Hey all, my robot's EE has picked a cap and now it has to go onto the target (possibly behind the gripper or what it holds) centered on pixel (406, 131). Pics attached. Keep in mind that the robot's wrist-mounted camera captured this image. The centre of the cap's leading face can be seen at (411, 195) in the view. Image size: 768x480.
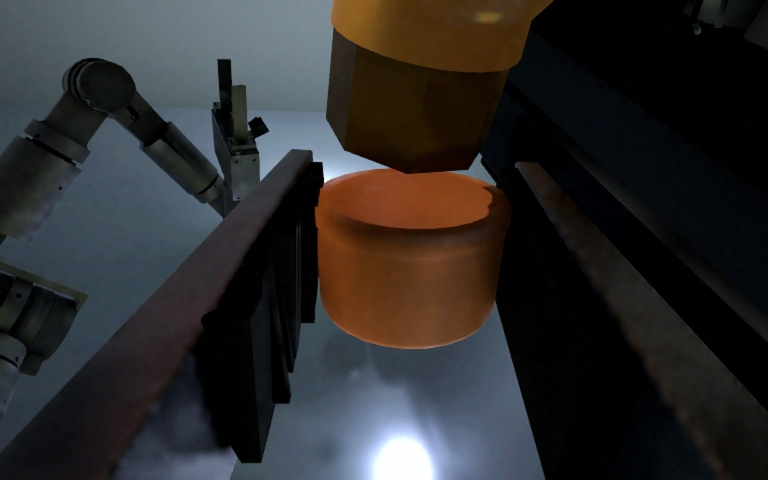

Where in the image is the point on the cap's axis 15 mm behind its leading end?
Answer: (407, 278)
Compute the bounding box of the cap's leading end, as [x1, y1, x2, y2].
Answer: [312, 168, 511, 236]
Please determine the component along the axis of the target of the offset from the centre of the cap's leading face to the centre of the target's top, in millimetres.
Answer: 7.0 mm
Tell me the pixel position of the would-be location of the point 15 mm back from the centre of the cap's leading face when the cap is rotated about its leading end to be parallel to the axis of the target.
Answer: (394, 263)
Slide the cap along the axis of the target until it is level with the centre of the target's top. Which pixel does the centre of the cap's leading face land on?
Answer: (420, 157)
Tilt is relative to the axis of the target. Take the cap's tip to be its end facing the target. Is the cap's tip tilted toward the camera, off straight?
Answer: No.
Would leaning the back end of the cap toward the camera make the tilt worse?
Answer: Yes
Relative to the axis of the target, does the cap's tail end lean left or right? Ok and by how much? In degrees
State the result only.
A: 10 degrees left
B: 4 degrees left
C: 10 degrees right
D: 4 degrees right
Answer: C
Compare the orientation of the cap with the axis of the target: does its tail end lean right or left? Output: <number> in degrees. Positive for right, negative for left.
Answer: +10
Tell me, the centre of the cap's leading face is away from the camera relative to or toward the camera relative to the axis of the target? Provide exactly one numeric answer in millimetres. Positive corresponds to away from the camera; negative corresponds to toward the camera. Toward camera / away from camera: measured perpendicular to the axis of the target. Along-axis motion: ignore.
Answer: -7.1
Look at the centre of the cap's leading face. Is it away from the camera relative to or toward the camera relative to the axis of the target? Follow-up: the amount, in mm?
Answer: toward, 7.1 mm
